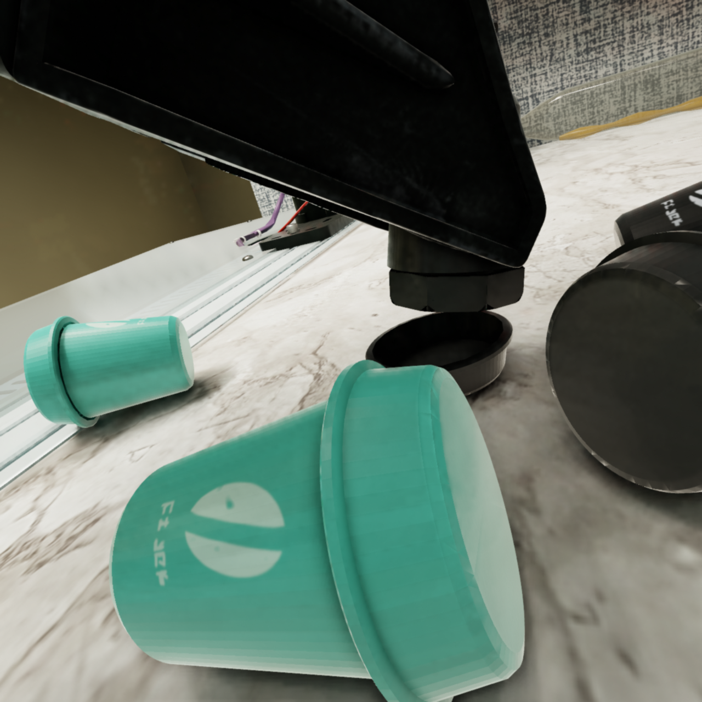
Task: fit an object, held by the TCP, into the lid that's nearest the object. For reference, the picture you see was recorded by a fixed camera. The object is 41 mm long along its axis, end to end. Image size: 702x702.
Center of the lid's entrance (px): (435,337)
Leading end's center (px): (454,296)
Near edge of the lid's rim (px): (439,366)
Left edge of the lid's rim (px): (372,350)
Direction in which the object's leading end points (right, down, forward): [0.07, 0.94, 0.32]
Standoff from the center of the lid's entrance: 10 mm
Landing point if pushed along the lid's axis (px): (461,333)
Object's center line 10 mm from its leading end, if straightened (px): (445,255)
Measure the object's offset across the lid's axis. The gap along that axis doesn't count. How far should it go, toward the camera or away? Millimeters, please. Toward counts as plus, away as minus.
-1 mm
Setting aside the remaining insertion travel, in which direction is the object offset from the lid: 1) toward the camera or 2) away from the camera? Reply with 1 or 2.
1
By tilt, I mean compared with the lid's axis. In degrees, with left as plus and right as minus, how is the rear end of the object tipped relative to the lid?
-11°
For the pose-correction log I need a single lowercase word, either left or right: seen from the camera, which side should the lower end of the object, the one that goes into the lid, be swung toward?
right
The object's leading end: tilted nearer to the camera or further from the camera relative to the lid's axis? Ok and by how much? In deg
6° nearer
